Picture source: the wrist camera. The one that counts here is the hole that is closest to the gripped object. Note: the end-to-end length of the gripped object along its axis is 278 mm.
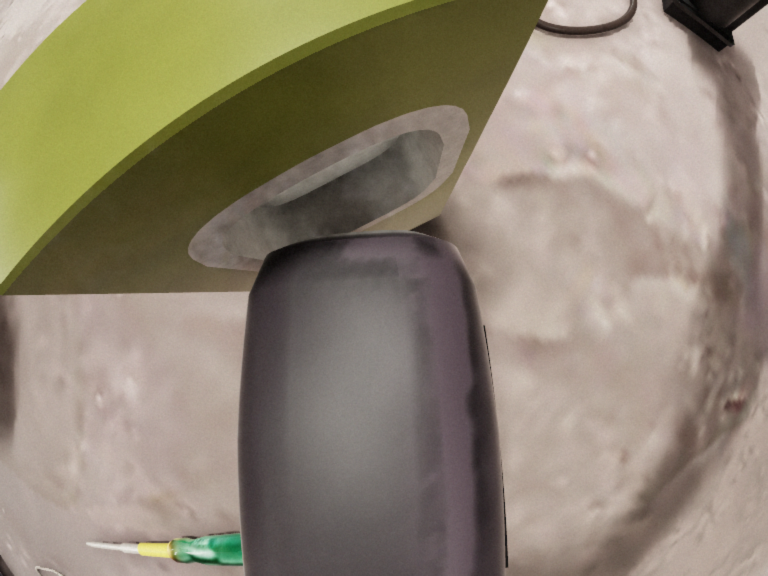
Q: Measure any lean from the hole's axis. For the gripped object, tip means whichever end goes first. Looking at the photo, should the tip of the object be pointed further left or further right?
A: It should be pointed further left.

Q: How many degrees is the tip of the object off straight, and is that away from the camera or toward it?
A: 12°, away from the camera
